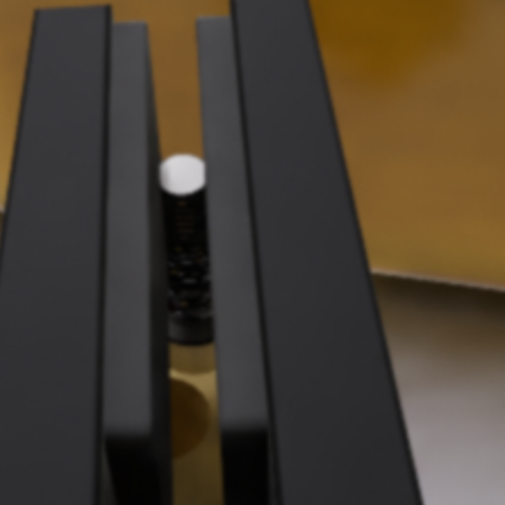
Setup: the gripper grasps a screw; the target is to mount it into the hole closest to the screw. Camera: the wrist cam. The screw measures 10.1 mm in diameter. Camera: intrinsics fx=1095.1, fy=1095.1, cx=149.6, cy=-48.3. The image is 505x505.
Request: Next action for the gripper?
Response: Swing the screw's back end 15° further from the camera, pivoting on its bottom. Move the screw 5.2 mm to the left and 1.4 mm nearer to the camera. Then guide it straight in.
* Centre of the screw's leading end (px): (195, 334)
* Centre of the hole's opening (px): (156, 418)
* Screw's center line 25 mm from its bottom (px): (183, 181)
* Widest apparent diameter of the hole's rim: 109 px
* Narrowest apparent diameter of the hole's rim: 85 px
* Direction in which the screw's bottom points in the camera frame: [0.07, 0.79, 0.61]

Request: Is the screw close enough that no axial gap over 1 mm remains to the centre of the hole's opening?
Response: No
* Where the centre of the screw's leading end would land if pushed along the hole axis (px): (202, 402)
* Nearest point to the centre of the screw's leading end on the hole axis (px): (148, 349)
